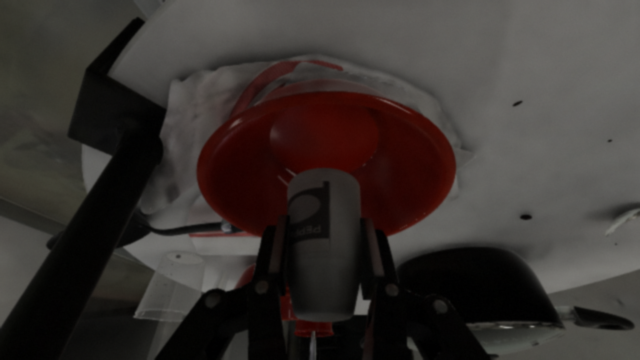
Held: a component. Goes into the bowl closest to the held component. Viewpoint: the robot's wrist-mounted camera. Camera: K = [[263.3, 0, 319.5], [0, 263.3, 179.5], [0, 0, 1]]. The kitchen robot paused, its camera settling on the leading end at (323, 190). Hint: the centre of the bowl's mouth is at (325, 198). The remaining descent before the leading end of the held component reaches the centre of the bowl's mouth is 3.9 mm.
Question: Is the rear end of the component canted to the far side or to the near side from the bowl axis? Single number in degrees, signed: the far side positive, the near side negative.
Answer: 1
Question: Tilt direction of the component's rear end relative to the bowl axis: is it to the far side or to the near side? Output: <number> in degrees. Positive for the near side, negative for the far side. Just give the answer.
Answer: -1
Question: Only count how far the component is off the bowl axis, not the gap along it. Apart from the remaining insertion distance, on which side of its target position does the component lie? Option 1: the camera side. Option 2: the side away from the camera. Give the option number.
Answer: 1
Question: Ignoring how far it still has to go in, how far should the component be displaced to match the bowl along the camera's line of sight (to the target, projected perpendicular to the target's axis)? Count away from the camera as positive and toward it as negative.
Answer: +15.4 mm
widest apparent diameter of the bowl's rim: 239 px
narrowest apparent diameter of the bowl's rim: 140 px
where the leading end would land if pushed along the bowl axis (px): (323, 185)
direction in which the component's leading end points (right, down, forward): [0.01, -0.80, 0.60]
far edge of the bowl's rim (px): (326, 245)
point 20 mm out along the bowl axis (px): (326, 225)
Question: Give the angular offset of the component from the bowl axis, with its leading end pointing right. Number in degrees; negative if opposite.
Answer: 1
